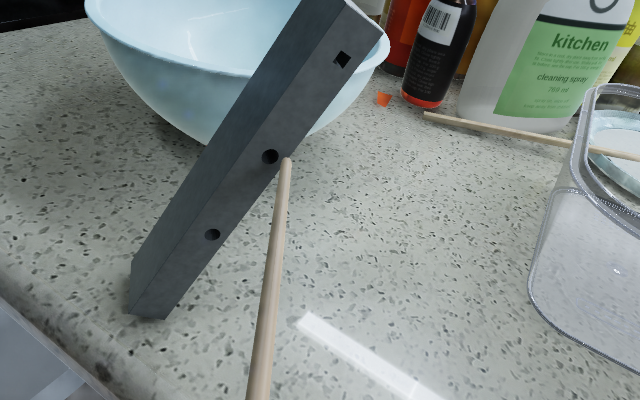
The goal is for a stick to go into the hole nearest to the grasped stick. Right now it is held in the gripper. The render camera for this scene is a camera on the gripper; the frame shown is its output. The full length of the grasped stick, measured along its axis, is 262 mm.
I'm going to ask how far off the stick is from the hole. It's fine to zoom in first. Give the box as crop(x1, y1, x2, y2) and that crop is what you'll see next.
crop(210, 100, 350, 240)
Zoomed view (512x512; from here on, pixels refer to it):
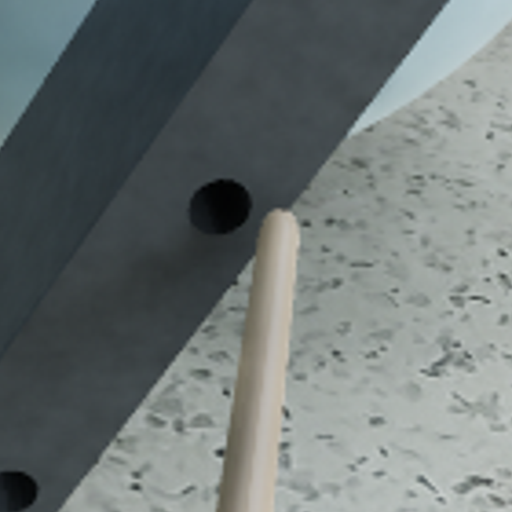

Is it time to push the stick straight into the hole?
Not yet. Swing the stick's back end 20.9 degrees right and 11.7 degrees closer to the camera, pivoting on its leading end. Move the stick 0.51 cm left. Then slide it straight in.
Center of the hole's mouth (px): (219, 207)
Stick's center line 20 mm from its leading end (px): (258, 401)
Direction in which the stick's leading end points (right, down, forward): [0.05, -0.84, 0.55]
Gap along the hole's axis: 0.47 cm
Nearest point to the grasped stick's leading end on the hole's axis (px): (229, 237)
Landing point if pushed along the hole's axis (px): (270, 186)
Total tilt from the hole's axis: 23.8 degrees
